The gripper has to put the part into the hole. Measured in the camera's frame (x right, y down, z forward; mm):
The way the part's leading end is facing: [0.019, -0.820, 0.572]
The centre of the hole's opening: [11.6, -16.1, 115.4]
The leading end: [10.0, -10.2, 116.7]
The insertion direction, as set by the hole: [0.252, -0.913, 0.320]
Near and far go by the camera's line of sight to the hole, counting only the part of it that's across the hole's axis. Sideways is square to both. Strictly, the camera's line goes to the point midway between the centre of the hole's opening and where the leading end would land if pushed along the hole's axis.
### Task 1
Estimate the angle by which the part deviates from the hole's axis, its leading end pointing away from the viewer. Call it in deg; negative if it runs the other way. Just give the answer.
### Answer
+16

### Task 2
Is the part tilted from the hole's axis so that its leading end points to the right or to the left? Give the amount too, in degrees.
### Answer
left, 13 degrees

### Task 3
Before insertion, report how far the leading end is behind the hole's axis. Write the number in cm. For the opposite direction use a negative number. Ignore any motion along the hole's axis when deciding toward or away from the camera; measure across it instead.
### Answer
+0.32

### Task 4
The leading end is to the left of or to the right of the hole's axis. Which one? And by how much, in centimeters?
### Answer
left, 0.01 cm
